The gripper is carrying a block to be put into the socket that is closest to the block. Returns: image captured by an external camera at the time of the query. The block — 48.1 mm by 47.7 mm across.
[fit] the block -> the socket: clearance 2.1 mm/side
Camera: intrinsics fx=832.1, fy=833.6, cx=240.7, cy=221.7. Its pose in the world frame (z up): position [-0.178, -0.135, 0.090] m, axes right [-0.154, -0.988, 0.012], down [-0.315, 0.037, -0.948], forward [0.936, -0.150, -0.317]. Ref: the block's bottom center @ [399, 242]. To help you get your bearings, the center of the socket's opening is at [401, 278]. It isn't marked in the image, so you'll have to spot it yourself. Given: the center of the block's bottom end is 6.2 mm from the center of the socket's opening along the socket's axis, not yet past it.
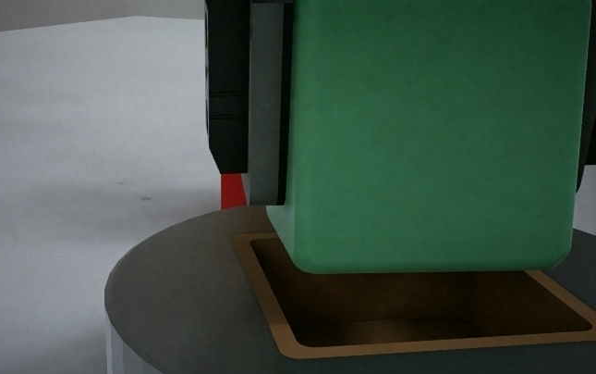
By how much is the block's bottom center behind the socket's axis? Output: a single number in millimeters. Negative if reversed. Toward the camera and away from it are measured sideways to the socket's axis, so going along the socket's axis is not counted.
+3.2
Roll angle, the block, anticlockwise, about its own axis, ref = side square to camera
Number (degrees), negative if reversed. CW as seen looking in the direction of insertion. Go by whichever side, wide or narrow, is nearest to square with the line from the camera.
+15
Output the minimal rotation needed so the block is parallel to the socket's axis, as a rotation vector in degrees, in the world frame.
[-1, -7, 0]
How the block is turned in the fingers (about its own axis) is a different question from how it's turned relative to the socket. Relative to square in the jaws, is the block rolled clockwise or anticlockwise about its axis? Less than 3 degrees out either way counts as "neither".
neither
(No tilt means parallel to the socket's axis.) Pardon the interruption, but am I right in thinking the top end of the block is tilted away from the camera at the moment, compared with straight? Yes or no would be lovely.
Yes
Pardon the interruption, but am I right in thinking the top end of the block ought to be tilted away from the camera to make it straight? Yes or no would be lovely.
No
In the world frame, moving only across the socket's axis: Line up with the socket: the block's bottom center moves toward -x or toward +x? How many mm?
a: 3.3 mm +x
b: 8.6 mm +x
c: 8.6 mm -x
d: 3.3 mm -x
d
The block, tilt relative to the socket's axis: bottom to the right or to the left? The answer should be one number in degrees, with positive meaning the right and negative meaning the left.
+2
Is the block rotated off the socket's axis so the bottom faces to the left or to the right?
right
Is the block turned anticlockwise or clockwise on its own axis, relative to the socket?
clockwise
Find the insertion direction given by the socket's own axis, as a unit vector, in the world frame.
[0.00, 0.00, -1.00]
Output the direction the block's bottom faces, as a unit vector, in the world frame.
[-0.12, 0.01, -0.99]
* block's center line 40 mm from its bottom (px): [408, 33]
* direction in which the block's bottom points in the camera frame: [0.00, 0.98, 0.20]
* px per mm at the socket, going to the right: 5.2
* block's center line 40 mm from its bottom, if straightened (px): [415, 34]
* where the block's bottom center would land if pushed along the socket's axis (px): [396, 272]
